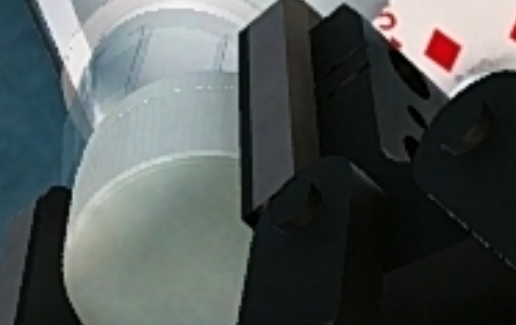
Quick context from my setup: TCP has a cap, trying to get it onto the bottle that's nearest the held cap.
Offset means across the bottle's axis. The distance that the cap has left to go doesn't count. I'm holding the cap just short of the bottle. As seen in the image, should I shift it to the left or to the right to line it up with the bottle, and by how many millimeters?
To the left, 6 mm

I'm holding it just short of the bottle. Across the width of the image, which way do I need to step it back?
To the left.

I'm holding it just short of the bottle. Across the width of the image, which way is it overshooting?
To the right.

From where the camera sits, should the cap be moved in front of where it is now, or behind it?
behind

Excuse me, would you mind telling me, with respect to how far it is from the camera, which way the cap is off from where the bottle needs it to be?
Too near the camera

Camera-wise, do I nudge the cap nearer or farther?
farther

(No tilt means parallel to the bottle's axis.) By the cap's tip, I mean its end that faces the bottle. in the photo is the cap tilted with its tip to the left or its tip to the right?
left

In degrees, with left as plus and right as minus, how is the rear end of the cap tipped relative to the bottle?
-5.7°

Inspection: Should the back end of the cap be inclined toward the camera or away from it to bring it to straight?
The back end should be inclined 3.1° away from the camera.

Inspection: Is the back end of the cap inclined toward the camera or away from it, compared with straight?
The back end is inclined 3.1° toward the camera.

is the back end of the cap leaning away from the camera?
no
